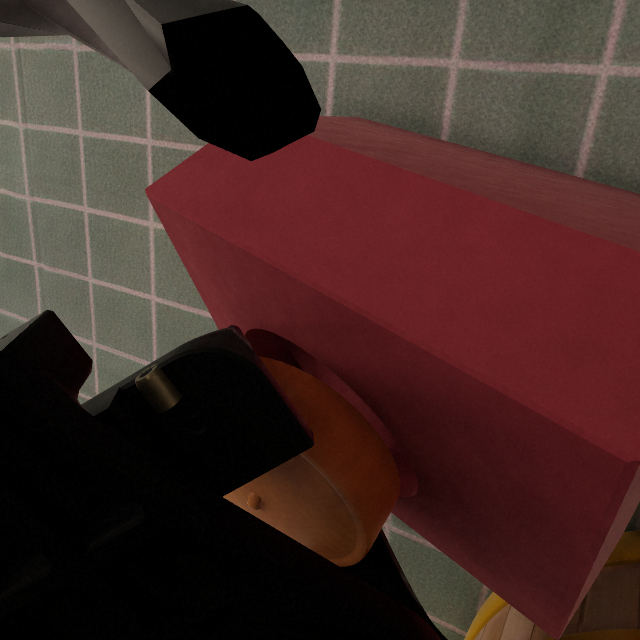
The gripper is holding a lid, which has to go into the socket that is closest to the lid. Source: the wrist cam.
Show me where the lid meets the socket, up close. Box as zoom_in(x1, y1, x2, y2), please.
zoom_in(130, 290, 480, 640)
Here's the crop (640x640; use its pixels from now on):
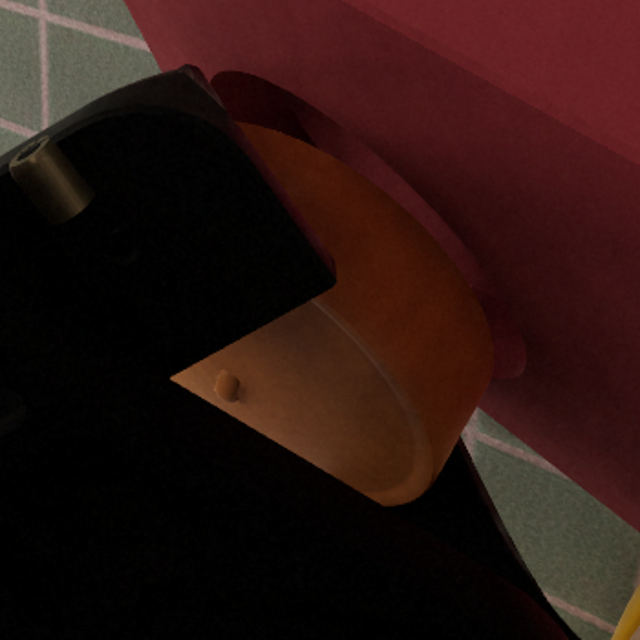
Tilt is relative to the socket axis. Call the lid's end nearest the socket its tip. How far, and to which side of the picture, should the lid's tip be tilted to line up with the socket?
6° to the right
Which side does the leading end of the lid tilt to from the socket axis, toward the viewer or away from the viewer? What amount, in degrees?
Away, 16°
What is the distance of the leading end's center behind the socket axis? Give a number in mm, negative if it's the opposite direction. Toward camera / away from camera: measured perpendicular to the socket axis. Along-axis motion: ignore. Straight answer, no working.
-3.0
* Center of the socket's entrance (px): (356, 228)
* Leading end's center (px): (312, 275)
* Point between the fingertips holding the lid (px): (258, 273)
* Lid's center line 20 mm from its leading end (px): (236, 376)
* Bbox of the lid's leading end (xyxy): [153, 119, 494, 413]
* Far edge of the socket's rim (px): (324, 262)
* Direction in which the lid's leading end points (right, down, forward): [0.52, -0.59, 0.62]
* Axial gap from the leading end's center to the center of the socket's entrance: 11.1 mm
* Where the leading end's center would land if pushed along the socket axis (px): (360, 224)
